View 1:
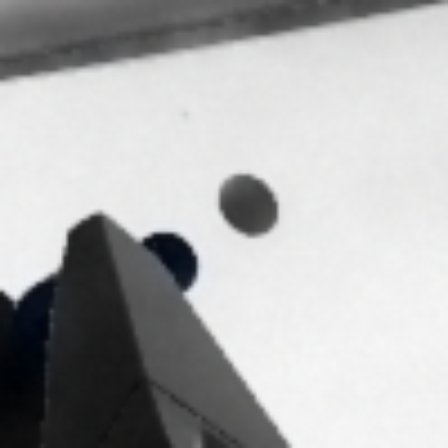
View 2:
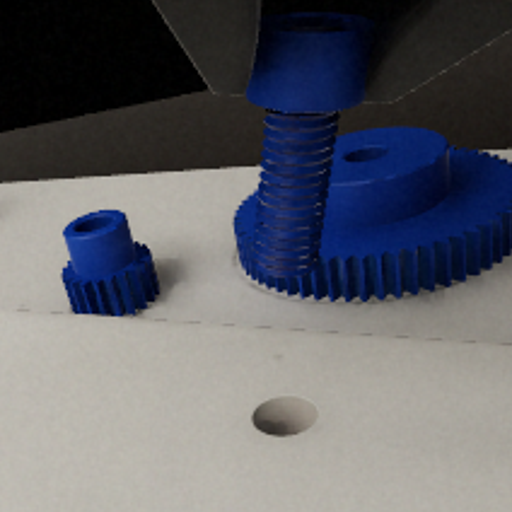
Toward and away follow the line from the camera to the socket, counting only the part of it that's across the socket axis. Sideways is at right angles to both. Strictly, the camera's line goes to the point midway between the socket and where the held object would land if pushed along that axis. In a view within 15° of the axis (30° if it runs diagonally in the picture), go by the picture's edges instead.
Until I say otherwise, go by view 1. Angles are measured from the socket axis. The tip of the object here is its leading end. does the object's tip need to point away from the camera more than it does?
no
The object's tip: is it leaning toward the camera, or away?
away
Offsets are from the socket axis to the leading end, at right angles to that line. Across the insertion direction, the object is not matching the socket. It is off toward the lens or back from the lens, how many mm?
Toward the lens, 3.0 mm.
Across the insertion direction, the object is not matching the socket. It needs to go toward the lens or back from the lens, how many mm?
Back from the lens, 3.0 mm.
